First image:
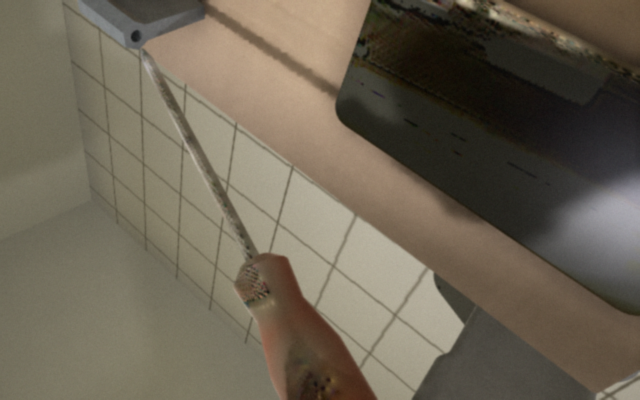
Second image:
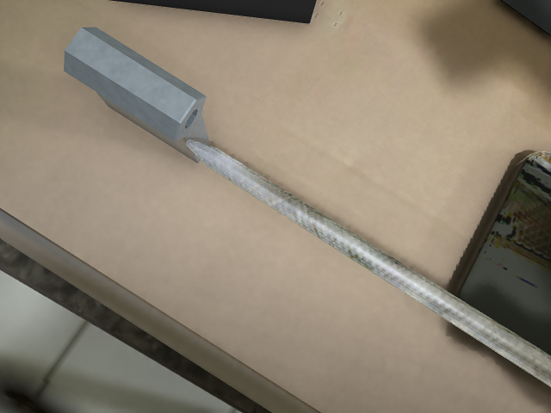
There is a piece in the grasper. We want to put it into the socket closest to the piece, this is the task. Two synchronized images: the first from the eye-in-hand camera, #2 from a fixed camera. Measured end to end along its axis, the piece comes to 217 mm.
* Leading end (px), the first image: [142, 50]
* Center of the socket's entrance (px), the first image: [136, 36]
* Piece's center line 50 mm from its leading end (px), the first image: [179, 119]
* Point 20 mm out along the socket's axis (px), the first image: [163, 56]
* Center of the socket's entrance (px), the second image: [191, 119]
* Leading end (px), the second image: [188, 142]
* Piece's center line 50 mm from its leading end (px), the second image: [339, 237]
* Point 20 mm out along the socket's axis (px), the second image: [252, 157]
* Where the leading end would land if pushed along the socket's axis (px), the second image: [179, 136]
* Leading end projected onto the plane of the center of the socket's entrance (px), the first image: [138, 47]
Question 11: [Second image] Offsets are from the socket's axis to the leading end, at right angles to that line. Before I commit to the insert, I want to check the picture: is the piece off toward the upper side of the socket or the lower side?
It's off toward the lower side in the picture.
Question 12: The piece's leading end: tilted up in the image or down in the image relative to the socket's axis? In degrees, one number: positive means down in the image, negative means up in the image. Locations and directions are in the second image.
0.6
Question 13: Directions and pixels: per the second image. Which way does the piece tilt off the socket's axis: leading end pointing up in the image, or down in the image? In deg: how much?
Down, 0.6 degrees
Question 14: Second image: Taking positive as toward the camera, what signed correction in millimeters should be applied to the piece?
-1.0 mm
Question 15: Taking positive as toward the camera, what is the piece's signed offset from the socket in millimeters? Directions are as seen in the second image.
+1.0 mm
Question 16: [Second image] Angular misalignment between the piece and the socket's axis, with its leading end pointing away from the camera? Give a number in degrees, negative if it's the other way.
19.1
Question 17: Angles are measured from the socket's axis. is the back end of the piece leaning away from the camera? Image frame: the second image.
no
